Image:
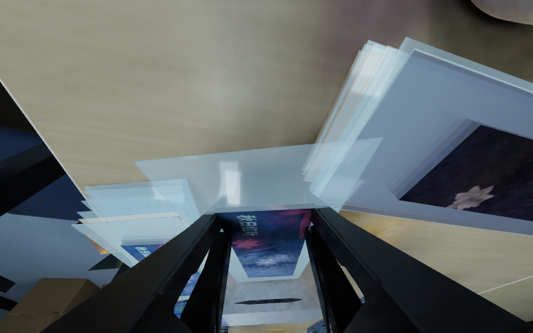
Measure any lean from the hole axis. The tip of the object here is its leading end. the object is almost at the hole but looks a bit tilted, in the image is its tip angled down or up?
its tip is angled up.
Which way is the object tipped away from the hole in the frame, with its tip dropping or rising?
rising
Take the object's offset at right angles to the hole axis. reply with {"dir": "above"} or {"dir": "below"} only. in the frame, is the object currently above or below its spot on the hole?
{"dir": "above"}
